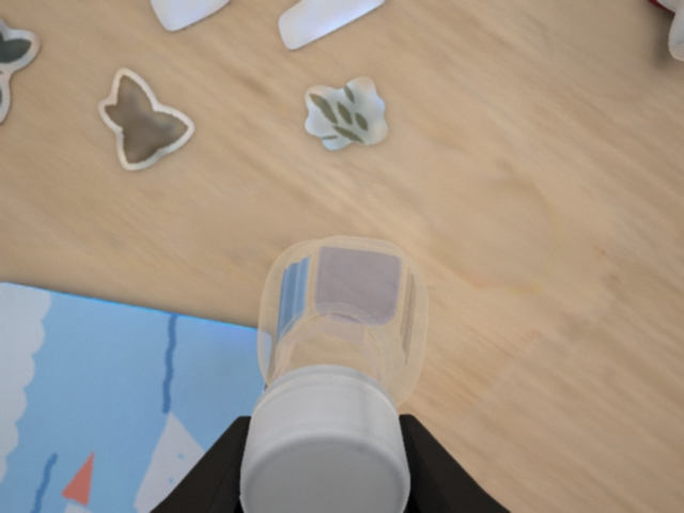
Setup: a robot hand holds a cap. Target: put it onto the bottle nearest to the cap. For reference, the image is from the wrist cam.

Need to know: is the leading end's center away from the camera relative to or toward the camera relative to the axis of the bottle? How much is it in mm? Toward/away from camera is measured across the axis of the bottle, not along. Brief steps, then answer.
Leading end at (324, 417), bottle at (325, 381)
Gap along the axis ≈ 9.1 mm
Pushed straight on, it lands at (328, 402)
Its miss has a component of 20.0 px away from the camera
Scale that way ≈ 4.0 px/mm
Offset = 20.0 / 4.0 = 5.0 mm
Answer: Away, 5.0 mm
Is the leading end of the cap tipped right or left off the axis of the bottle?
Left
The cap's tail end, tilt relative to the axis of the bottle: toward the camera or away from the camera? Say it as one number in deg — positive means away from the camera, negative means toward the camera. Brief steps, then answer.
If it were straight, the cap would be seen about 23° from end-on
It's seen about 42° from end-on
Its tail end leans 42 - 23 = 19° away from the camera, so its leading end points toward the camera
Answer: 19
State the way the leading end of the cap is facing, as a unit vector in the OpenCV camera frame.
[-0.03, -0.40, 0.91]
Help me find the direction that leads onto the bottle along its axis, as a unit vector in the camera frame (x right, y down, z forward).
[0.07, -0.07, 1.00]
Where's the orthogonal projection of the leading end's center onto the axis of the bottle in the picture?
(322, 394)
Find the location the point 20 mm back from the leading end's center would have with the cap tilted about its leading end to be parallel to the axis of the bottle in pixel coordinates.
(314, 460)
